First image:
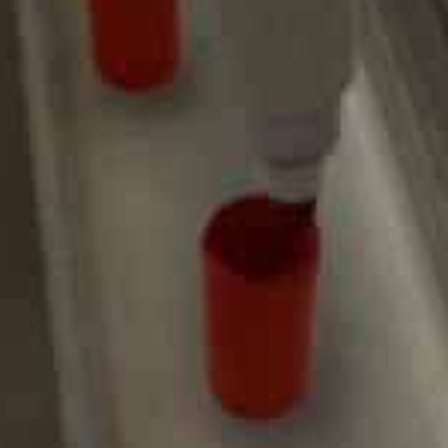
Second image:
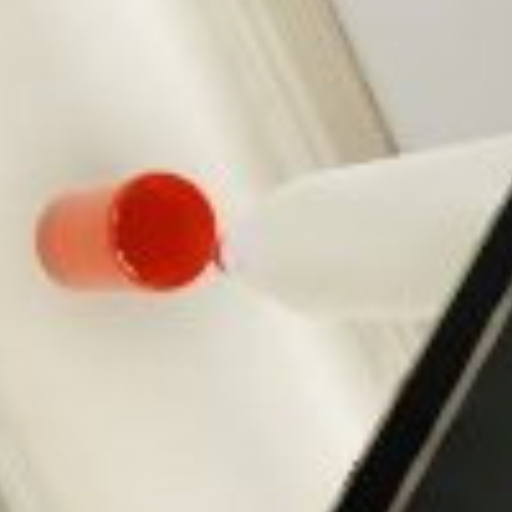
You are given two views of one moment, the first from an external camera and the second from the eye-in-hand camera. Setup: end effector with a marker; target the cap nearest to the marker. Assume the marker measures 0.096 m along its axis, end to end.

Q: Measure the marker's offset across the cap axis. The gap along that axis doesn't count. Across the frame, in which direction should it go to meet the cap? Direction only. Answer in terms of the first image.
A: left

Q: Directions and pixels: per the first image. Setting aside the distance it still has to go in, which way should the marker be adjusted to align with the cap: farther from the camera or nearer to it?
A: Farther
